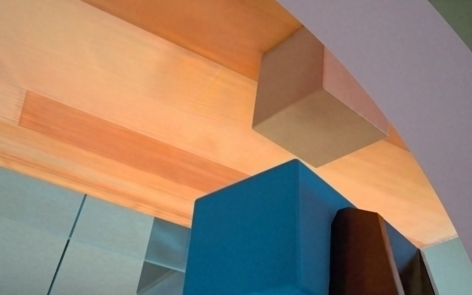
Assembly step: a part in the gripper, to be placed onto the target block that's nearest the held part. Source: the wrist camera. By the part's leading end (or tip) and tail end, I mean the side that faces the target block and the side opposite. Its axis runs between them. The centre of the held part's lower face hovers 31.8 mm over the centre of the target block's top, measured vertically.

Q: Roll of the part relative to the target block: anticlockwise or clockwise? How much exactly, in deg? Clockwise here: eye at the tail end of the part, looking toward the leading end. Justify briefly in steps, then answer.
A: Across its leading end, its midline runs from (269, 243) to (367, 214)
Matched to the target block, that would run from (275, 246) to (362, 210)
So it's rolled about 9° clockwise
Answer: 9 deg clockwise
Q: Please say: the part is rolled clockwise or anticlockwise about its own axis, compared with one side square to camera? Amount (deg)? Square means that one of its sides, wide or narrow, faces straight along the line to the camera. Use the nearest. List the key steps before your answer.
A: Across its leading end, its midline runs from (269, 243) to (367, 214)
Square to the camera, that would run from (258, 230) to (374, 229)
So it's rolled about 32° anticlockwise
Answer: 32 deg anticlockwise
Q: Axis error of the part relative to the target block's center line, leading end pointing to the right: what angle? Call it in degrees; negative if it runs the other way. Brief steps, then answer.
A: Leading end at (315, 230)
10 mm back along its center line: (316, 266)
If it were straight, that would be at (314, 267)
The difference has a component of 2.9 px to the right
At about 4.12 px/mm, that's 2.9 / 4.12 = 0.7 mm
Its tail end leans asin(0.7 / 10) = 4° that way, so its leading end points to the left
Answer: -4
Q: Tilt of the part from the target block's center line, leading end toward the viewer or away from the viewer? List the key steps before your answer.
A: If it were straight, the part would be seen about 65° from end-on
It's seen about 63° from end-on
Its tail end leans 65 - 63 = 2° toward the viewer, so its leading end points away from the viewer
Answer: Away
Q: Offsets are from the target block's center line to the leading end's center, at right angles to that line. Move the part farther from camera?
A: Yes
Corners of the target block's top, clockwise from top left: (249, 129), (323, 86), (391, 137), (316, 169)
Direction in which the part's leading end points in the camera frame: [0.06, -0.80, 0.60]
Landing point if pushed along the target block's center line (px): (319, 130)
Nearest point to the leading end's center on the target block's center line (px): (315, 231)
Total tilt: 5 deg
